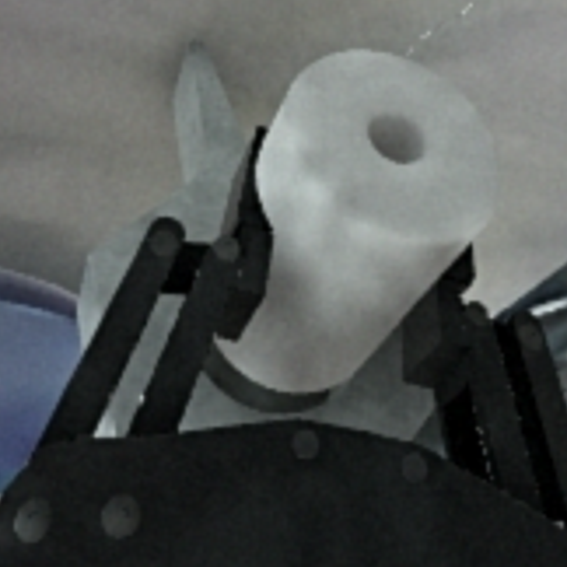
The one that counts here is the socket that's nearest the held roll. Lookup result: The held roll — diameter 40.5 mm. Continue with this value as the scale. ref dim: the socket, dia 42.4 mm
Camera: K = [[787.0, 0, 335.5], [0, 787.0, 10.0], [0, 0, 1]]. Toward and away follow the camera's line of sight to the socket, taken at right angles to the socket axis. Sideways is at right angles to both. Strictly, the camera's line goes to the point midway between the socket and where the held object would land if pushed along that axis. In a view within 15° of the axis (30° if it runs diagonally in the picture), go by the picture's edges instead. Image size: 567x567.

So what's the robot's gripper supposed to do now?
It's lined up and straight, so push it straight in.
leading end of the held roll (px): (290, 299)
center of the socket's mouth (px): (277, 315)
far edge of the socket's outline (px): (319, 247)
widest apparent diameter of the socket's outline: 189 px
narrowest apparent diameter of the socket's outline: 173 px
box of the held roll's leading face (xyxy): [200, 218, 375, 395]
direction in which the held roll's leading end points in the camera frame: [-0.34, 0.69, 0.64]
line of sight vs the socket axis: 29°
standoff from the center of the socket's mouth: 9 mm
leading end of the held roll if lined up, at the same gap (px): (288, 297)
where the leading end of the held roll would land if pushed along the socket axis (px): (279, 317)
